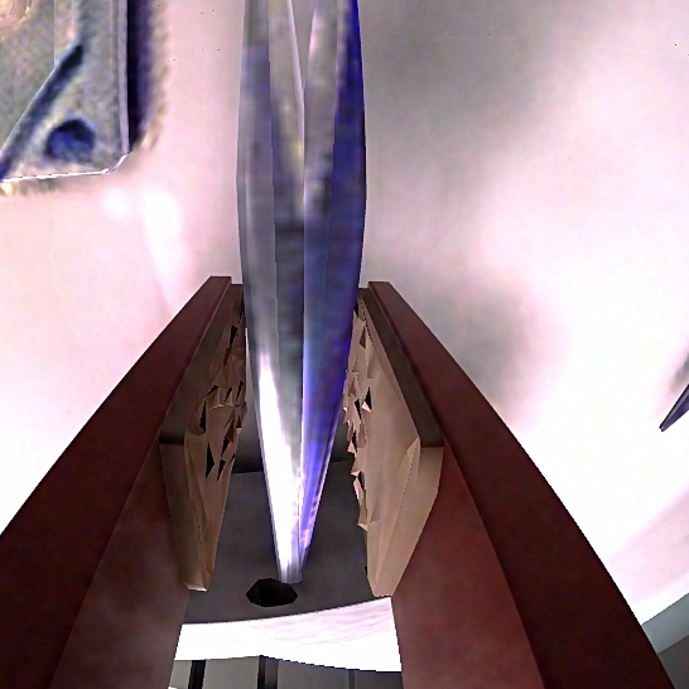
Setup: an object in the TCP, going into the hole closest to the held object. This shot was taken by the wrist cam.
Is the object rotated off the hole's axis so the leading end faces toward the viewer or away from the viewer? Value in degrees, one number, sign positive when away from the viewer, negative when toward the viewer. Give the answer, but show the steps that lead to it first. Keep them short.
Leading end at (290, 579)
50 mm back along its center line: (295, 445)
If it were straight, that would be at (294, 460)
The difference has a component of 15.5 px away from the viewer
At about 4.01 px/mm, that's 15.5 / 4.01 = 3.9 mm
Its tail end leans asin(3.9 / 50) = 4° that way, so its leading end points toward the viewer
=> -4
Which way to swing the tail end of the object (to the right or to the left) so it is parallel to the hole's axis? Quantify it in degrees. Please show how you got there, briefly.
Leading end at (290, 579)
50 mm back along its center line: (295, 445)
If it were straight, that would be at (294, 460)
The difference has a component of 1.0 px to the right
At about 5.51 px/mm, that's 1.0 / 5.51 = 0.2 mm
Its tail end leans asin(0.2 / 50) = 0° that way
=> 0 degrees
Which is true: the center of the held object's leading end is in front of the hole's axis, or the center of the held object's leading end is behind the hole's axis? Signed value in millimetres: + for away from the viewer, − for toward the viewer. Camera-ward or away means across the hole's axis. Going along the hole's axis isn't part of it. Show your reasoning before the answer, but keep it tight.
Leading end at (290, 579), hole at (271, 592)
Gap along the axis ≈ 0.1 mm
Pushed straight in, it lands at (290, 579)
Its miss has a component of 12.6 px away from the viewer
Scale that way ≈ 3.26 px/mm
Offset = 12.6 / 3.26 = 3.9 mm
=> 3.9
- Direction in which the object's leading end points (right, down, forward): [0.01, 0.91, 0.41]
